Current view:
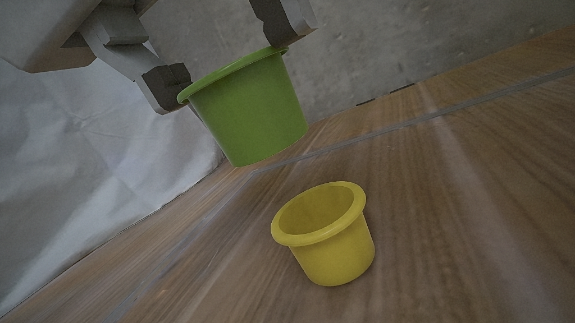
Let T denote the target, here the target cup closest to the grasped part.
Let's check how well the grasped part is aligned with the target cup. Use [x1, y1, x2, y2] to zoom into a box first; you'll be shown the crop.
[90, 0, 410, 320]
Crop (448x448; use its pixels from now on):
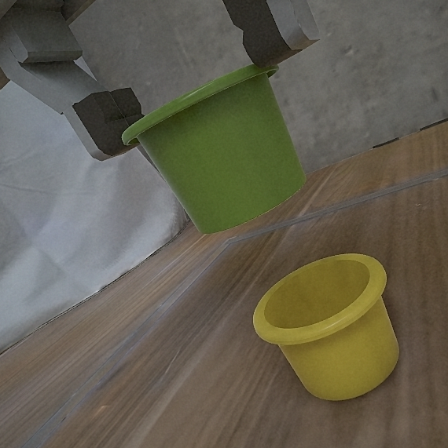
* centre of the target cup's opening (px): (314, 289)
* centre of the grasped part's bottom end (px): (252, 203)
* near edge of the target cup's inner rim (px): (329, 316)
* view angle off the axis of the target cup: 63 degrees
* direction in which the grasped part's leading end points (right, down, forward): [0.43, 0.86, 0.29]
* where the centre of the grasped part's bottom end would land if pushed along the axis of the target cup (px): (305, 310)
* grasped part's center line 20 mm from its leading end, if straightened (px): (224, 148)

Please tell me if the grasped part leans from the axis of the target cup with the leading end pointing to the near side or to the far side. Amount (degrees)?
far side, 1 degree

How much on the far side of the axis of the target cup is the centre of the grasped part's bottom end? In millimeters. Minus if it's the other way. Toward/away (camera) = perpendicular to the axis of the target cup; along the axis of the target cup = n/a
-11.4

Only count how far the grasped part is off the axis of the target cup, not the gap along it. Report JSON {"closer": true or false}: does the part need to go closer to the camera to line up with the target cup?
{"closer": false}
